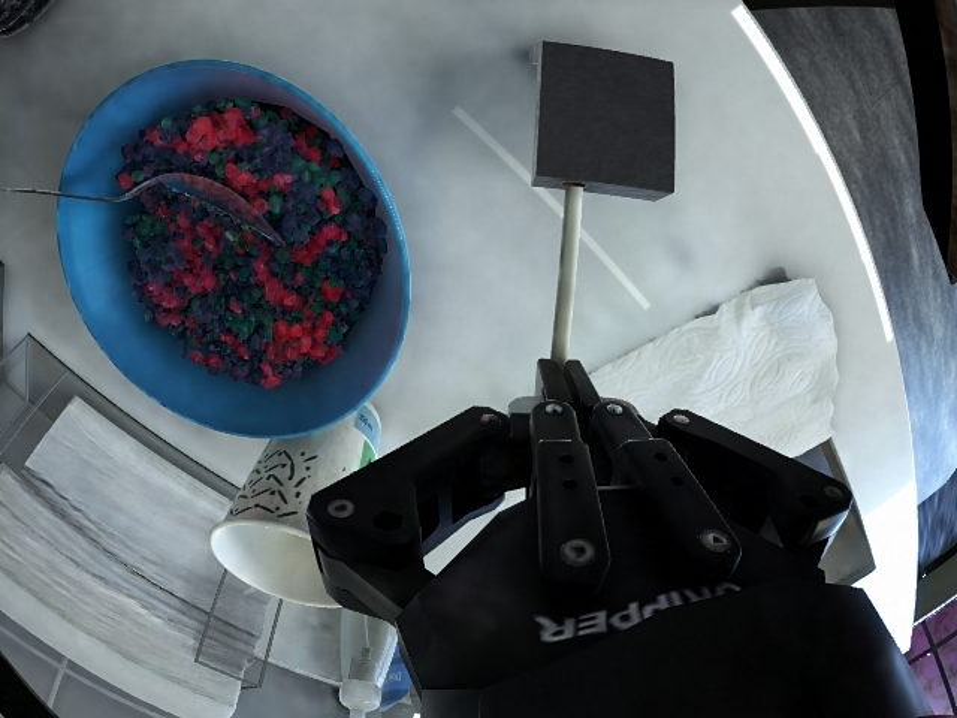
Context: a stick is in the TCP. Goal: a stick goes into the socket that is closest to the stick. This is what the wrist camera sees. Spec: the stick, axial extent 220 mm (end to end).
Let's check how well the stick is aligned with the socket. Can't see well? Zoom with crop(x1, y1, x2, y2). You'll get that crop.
crop(510, 110, 660, 260)
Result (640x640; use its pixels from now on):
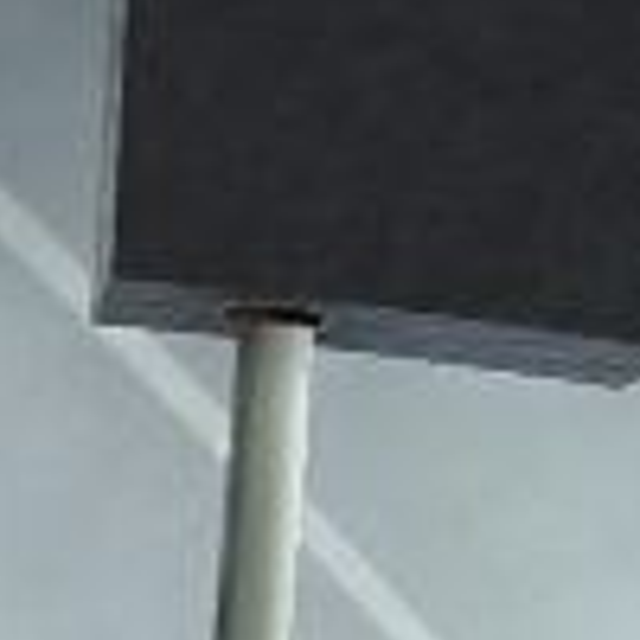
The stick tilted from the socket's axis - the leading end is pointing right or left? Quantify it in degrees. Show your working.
Leading end at (275, 319)
10 mm back along its center line: (265, 448)
If it were straight, that would be at (267, 447)
The difference has a component of 1.9 px left
At about 13.15 px/mm, that's 1.9 / 13.15 = 0.1 mm
Its rear end leans asin(0.1 / 10) = 1° that way, so its leading end points right
Final answer: right, 1°
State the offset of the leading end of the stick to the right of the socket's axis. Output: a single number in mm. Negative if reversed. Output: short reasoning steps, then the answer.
Leading end at (275, 319), socket at (273, 317)
Gap along the axis ≈ 0.6 mm
Pushed straight in, it lands at (275, 312)
Its miss has a component of 2.1 px right
Scale that way ≈ 13.11 px/mm
Offset = 2.1 / 13.11 = 0.2 mm
Final answer: 0.2
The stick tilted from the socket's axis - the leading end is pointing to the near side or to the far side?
near side
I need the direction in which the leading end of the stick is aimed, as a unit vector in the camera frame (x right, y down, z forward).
[0.03, -0.92, -0.40]
